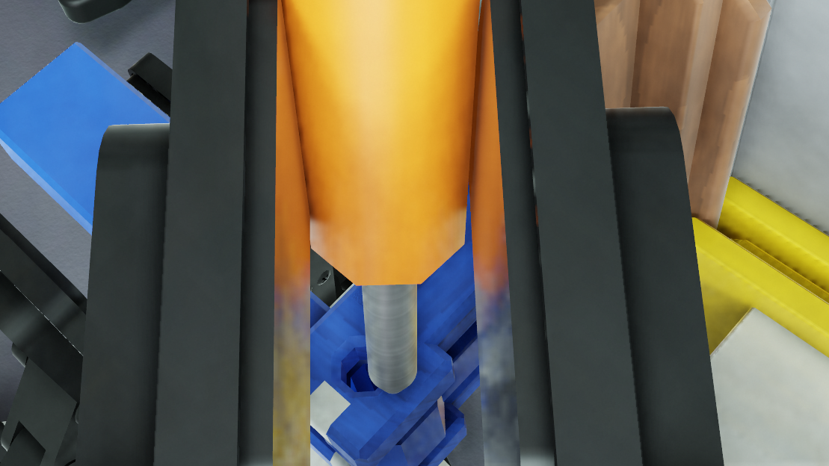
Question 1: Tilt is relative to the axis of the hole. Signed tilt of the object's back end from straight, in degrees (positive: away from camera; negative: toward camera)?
+3°
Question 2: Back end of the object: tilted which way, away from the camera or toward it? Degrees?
Away from the camera, 3°
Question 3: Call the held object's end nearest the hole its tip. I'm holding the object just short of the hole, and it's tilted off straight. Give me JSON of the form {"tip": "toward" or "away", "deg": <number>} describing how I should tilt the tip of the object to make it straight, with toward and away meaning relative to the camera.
{"tip": "away", "deg": 3}
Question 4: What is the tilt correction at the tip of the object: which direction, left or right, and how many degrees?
Right, 7°
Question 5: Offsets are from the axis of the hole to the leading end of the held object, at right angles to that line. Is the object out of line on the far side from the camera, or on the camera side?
On the camera side, 7 mm.
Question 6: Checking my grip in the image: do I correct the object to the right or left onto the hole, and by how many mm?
Left, 3 mm
